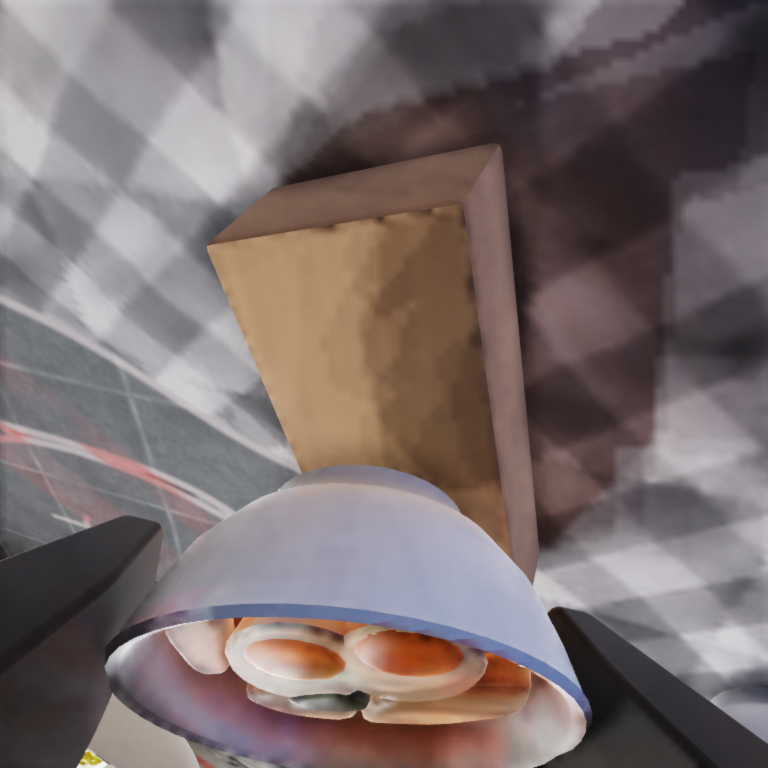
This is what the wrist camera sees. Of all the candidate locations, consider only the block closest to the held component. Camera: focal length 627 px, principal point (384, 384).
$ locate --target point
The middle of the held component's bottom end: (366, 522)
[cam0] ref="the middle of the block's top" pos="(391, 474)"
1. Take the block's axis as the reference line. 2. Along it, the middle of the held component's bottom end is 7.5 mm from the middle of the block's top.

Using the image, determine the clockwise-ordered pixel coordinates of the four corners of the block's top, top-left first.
(191, 225), (464, 205), (531, 646), (355, 608)
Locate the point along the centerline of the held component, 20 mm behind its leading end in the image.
(343, 715)
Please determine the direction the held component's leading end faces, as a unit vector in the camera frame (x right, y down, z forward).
[0.09, -0.72, 0.69]
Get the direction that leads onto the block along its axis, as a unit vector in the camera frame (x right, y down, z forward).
[0.34, -0.62, 0.70]
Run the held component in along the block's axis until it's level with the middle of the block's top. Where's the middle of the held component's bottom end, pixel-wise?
(389, 474)
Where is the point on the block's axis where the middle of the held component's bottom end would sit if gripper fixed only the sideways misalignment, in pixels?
(369, 522)
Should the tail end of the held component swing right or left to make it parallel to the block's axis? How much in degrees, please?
Left, 16°
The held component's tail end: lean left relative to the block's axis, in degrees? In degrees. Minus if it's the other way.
-16
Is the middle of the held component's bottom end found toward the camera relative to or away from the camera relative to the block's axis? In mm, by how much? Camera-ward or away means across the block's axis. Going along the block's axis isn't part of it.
Away, 0.3 mm
